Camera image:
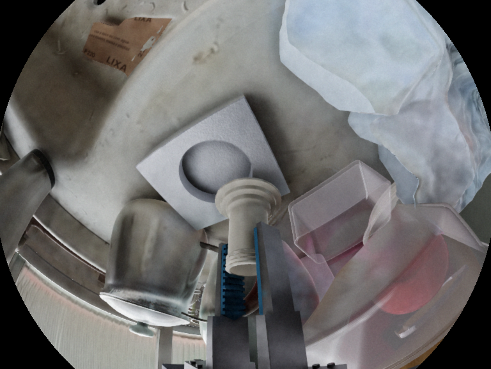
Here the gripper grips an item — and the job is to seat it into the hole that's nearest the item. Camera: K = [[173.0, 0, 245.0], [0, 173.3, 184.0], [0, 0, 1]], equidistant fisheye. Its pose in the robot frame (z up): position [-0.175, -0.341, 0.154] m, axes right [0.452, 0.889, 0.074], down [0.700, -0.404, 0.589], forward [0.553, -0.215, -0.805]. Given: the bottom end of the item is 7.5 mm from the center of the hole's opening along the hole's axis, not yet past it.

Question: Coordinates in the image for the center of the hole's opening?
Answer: (215, 175)
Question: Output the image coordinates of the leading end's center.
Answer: (248, 202)
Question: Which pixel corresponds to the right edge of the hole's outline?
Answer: (252, 174)
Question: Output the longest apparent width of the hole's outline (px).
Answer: 74
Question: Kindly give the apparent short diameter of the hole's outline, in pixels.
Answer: 63
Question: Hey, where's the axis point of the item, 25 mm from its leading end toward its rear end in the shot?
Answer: (248, 230)
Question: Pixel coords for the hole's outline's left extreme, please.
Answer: (179, 175)
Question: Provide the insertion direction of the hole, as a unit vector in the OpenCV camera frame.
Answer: [-0.07, -0.59, 0.80]
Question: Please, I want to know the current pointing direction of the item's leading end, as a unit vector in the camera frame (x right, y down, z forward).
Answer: [-0.01, -0.69, 0.73]
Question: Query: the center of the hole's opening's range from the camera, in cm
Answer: 12.7 cm
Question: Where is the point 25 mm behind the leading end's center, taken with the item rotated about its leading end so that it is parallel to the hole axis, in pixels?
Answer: (251, 227)
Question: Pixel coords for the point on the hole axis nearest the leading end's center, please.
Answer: (214, 181)
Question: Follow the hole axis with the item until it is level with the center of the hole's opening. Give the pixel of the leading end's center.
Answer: (247, 195)
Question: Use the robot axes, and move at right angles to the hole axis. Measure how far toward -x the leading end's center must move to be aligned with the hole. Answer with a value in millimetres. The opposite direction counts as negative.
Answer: 30
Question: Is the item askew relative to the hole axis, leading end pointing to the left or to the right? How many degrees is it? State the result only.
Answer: 4° right
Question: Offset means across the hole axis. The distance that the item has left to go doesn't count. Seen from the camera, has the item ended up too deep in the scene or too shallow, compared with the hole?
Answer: Too deep
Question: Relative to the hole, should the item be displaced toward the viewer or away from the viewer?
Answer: Toward the viewer
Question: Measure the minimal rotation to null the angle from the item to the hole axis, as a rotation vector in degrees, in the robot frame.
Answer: [-7, -5, 0]
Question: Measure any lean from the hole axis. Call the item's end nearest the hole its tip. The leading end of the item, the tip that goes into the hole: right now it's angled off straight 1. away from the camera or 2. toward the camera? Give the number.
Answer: 2
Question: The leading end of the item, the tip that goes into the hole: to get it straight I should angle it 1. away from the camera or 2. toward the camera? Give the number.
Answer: 1
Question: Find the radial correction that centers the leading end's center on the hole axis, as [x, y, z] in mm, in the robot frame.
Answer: [-29.6, -11.6, 0.0]
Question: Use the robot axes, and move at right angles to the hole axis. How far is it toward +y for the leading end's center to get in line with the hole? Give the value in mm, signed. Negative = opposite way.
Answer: -12
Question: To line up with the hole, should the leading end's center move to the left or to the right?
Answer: left
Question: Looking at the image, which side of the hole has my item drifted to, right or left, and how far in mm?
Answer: Right, 24 mm
